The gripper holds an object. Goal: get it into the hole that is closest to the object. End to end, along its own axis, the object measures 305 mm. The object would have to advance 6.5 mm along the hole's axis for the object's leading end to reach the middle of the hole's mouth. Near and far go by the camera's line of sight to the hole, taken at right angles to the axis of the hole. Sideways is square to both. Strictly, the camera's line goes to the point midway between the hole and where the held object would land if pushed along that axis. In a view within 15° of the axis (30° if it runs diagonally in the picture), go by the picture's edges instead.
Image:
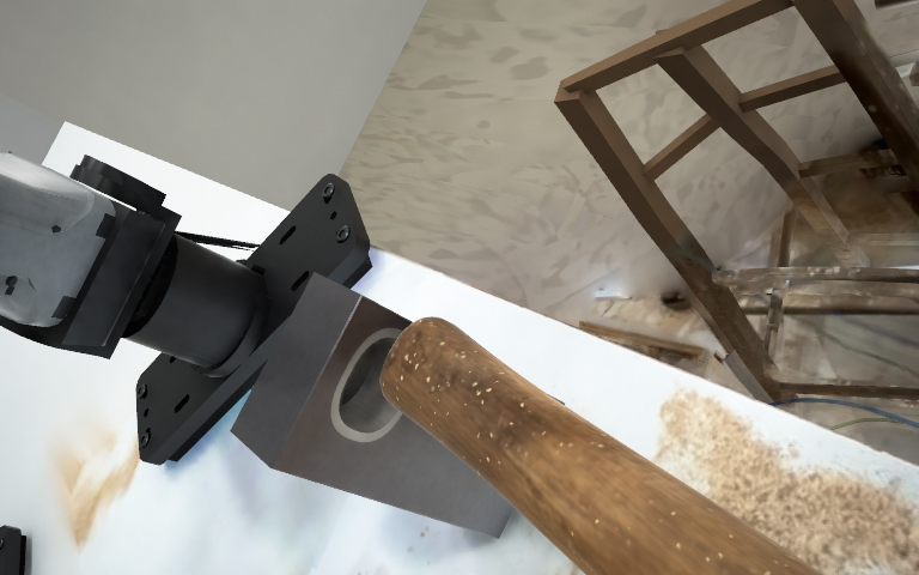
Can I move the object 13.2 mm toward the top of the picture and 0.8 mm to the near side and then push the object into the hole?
Not yet. That move goes the wrong way. Swing the object's tail end 6 degrees toward the top of the picture and 5 degrees to the far side, pivoting on its leading end. Shift the object 13.2 mm toward the bottom of the picture and 0.8 mm to the near side. Then guide it straight in.
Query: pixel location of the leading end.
(412, 356)
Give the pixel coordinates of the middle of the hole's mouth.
(378, 385)
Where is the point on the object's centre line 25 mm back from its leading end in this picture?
(452, 387)
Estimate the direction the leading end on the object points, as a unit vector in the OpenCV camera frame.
[-0.51, -0.29, 0.81]
